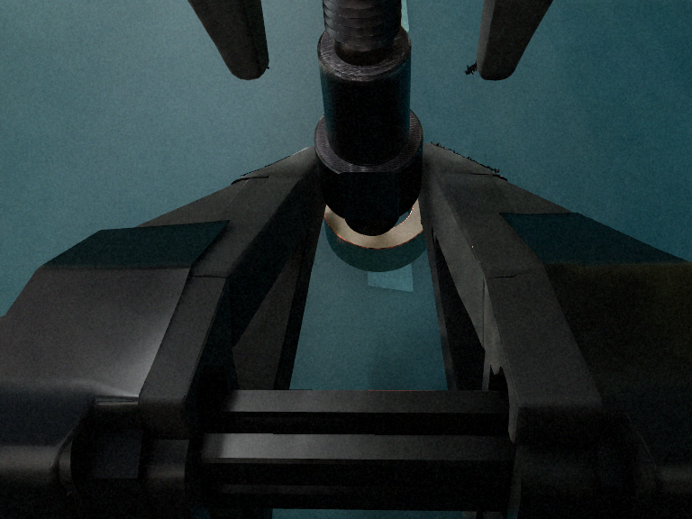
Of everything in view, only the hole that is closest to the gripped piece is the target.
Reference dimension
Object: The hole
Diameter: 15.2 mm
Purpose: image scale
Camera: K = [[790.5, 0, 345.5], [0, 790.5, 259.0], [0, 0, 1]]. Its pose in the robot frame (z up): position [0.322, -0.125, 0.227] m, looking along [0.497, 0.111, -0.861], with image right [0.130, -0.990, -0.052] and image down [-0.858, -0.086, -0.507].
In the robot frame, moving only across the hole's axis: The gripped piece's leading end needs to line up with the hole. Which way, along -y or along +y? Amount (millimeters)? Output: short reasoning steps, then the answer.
Move right ≈ 1.6 mm, along [0.14, -0.99, 0.00]
Move farther from the camera ≈ 7.4 mm, along [0.99, 0.14, 0.00]
y: 1.6 × -0.99 + 7.4 × 0.14 = -0.5 mm
=> 0.5 mm -y

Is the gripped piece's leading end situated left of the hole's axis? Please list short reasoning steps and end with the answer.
Leading end at (371, 215), hole at (378, 200)
Gap along the axis ≈ 5.3 mm
Pushed straight in, it lands at (371, 229)
Its miss has a component of 7.4 px left
Scale that way ≈ 4.56 px/mm
Offset = 7.4 / 4.56 = 1.6 mm
=> yes

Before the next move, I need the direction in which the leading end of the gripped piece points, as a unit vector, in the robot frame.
[-0.01, 0.00, -1.00]

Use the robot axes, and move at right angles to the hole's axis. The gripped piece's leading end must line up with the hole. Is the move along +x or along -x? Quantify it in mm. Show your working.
Move right ≈ 1.6 mm, along [0.14, -0.99, 0.00]
Move farther from the camera ≈ 7.4 mm, along [0.99, 0.14, 0.00]
x: 1.6 × 0.14 + 7.4 × 0.99 = 7.6 mm
=> 7.6 mm +x

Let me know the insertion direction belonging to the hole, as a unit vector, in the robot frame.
[0.00, 0.00, -1.00]

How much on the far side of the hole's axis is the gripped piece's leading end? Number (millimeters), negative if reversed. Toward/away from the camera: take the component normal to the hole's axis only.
-7.4

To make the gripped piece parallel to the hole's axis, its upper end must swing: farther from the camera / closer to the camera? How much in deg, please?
0°
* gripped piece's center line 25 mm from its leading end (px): (367, 139)
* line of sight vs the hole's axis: 35°
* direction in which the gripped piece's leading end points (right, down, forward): [0.05, 0.51, 0.86]
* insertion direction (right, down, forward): [0.05, 0.51, 0.86]
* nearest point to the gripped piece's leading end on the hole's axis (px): (377, 187)
